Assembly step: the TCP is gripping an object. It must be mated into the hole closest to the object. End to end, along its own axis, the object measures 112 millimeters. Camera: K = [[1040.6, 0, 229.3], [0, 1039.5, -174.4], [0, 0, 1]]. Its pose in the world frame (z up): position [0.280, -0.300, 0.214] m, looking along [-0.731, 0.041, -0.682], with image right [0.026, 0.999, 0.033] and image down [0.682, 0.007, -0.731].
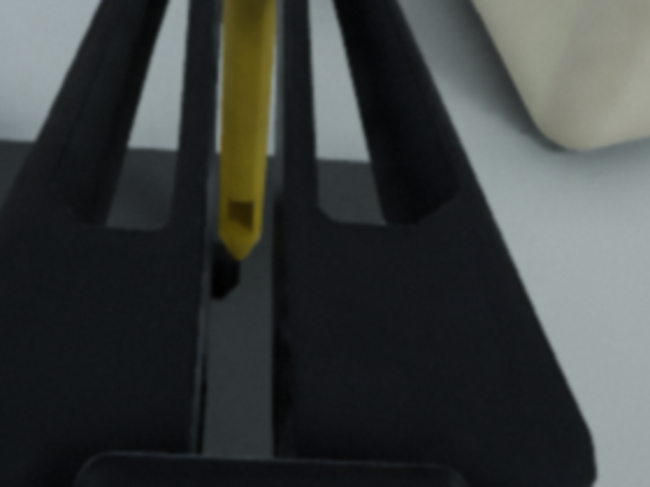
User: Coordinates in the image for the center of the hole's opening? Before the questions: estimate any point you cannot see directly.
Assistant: (211, 269)
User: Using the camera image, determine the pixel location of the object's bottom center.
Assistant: (238, 252)
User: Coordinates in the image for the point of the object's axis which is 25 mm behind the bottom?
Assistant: (242, 183)
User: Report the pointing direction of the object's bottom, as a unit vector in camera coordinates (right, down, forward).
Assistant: [-0.01, 0.73, 0.69]
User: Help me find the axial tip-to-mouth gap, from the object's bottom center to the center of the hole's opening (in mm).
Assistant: 7.9
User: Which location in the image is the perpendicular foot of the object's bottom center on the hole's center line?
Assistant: (212, 250)
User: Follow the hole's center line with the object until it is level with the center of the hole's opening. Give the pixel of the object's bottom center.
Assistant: (237, 272)
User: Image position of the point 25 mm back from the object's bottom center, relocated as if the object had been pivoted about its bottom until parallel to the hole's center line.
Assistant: (245, 182)
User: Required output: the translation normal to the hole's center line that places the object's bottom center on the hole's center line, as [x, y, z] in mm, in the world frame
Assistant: [-0.6, -4.7, 0.0]
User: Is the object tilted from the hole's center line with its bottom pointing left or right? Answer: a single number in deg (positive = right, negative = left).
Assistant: +1.0
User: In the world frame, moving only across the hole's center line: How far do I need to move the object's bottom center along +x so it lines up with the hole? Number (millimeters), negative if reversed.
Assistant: -0.6
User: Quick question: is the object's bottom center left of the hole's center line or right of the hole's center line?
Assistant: Right
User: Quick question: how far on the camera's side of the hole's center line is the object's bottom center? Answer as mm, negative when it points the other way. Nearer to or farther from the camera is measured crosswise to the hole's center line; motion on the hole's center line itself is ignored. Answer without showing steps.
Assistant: +0.1
